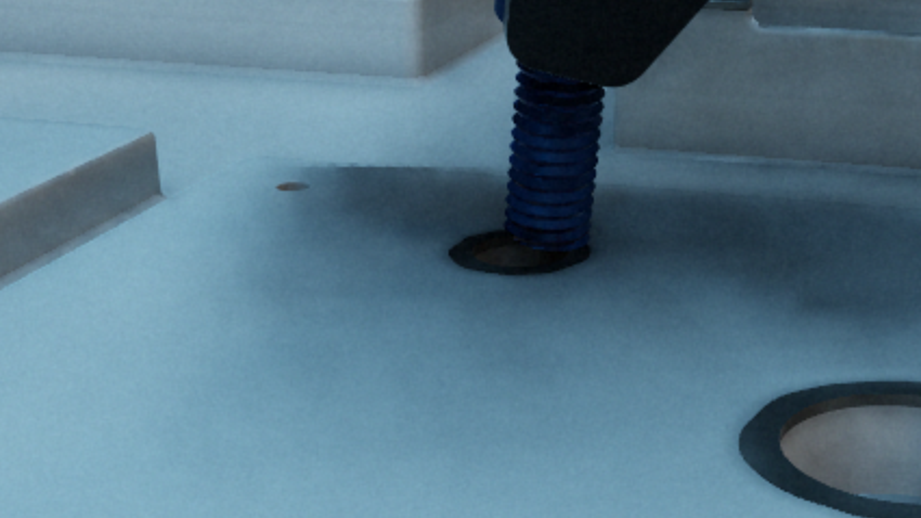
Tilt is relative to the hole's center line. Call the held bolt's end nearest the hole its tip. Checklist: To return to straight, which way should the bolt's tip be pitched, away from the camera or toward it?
The tip should be pitched 6° toward the camera.
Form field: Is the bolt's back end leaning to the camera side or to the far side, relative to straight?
The back end leans 6° to the camera side.
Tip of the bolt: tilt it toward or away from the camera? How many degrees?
Toward, 6°
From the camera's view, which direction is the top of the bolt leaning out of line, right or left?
Right
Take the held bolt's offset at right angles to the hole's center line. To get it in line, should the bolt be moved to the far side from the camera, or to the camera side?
To the camera side, 2 mm.
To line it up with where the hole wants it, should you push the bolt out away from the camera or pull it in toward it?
Pull in
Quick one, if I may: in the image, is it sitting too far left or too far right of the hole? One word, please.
right
